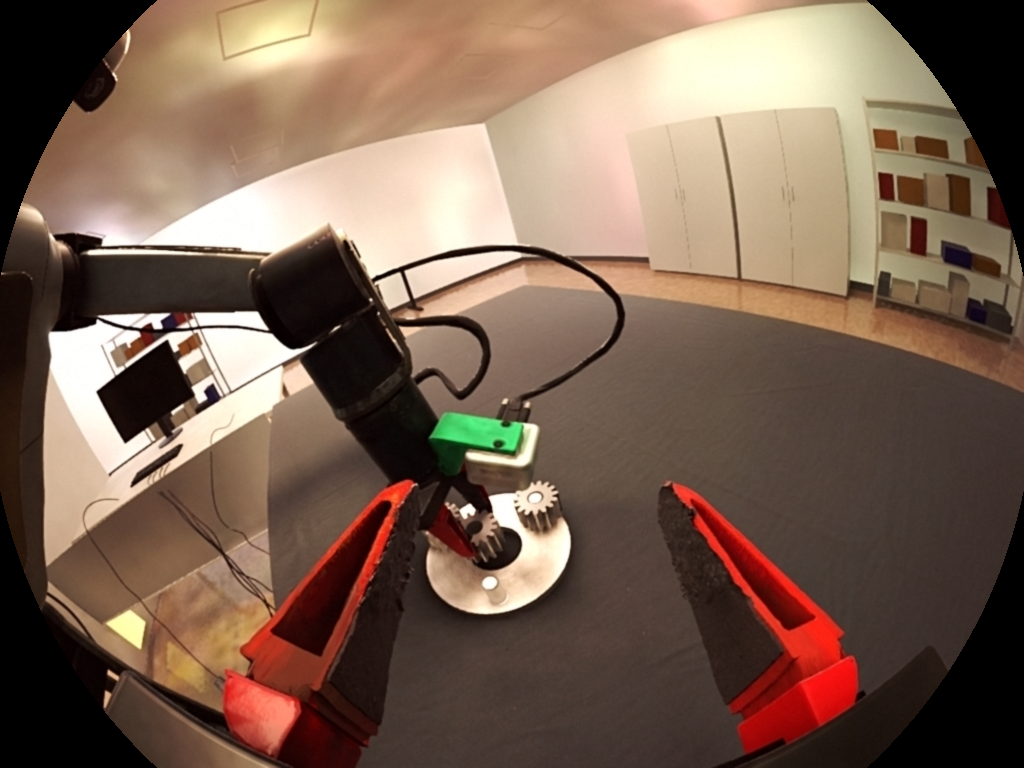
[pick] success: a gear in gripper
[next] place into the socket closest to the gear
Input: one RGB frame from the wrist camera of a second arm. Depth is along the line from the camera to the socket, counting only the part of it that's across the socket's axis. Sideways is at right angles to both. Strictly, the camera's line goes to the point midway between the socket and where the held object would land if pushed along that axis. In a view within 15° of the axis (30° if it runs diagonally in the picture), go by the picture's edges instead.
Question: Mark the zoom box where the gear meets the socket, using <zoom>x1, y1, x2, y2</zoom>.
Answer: <zoom>430, 510, 570, 650</zoom>
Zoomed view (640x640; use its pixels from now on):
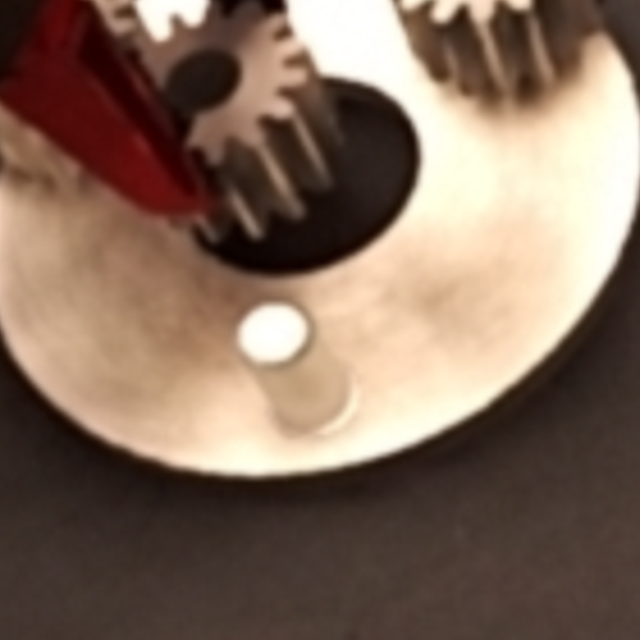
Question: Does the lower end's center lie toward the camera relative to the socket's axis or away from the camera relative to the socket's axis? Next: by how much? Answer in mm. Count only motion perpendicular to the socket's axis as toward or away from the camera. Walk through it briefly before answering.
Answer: Lower end at (244, 154), socket at (299, 171)
Gap along the axis ≈ 7.8 mm
Pushed straight in, it lands at (255, 176)
Its miss has a component of 14.3 px away from the camera
Scale that way ≈ 3.75 px/mm
Offset = 14.3 / 3.75 = 3.8 mm
=> 3.8 mm away
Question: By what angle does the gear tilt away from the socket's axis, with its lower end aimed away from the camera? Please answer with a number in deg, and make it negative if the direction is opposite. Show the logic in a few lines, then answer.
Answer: If it were straight, the gear would be seen about 41° from end-on
It's seen about 40° from end-on
Its back end leans 41 - 40 = 1° toward the camera, so its lower end points away from the camera
=> 1
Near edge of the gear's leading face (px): (282, 229)
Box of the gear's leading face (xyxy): [144, 72, 346, 242]
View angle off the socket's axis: 39 degrees
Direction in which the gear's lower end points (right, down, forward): [0.25, 0.84, 0.47]
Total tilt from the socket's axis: 1 degree
